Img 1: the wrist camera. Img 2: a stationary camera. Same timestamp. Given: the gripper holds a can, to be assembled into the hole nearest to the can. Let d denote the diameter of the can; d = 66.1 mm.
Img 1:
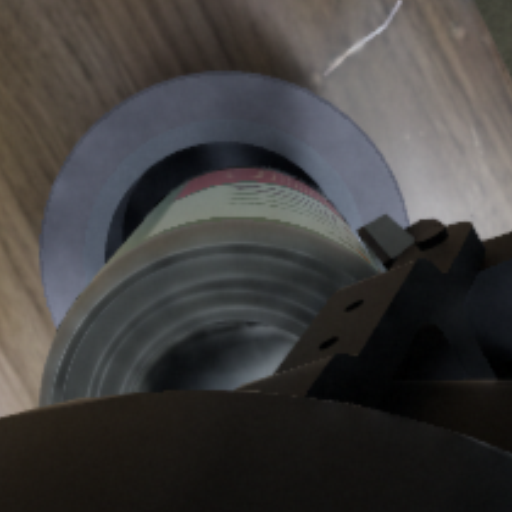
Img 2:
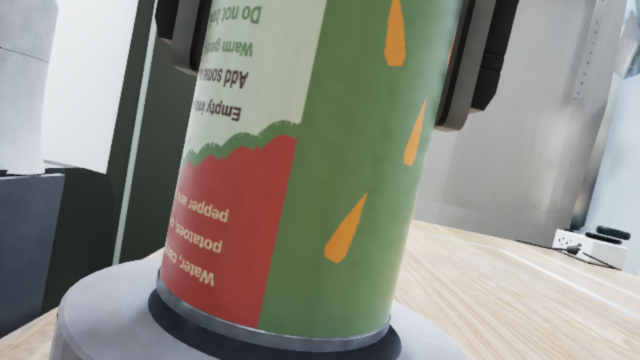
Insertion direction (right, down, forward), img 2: [-0.21, 0.98, 0.05]
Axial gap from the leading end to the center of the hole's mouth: 2 mm

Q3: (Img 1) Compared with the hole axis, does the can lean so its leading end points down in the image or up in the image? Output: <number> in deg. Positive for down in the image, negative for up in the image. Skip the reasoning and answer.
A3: 1
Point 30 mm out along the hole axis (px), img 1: (223, 290)

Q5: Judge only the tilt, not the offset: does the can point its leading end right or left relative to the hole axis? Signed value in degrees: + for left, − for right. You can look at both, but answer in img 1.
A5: -1
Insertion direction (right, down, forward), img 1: [0.02, -0.23, 0.97]
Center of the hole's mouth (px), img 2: (278, 312)
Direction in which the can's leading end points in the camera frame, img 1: [0.04, -0.21, 0.98]
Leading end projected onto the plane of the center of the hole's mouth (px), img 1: (244, 281)
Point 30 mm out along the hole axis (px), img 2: (301, 204)
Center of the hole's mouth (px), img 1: (224, 263)
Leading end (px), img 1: (244, 283)
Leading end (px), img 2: (275, 294)
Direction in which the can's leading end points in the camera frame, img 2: [-0.21, 0.97, 0.07]
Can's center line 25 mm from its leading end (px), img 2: (293, 210)
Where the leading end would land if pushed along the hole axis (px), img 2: (274, 302)

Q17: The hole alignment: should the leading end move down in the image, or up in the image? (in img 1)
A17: Up

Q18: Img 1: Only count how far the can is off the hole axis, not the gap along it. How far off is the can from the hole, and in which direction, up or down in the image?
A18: 5 mm down
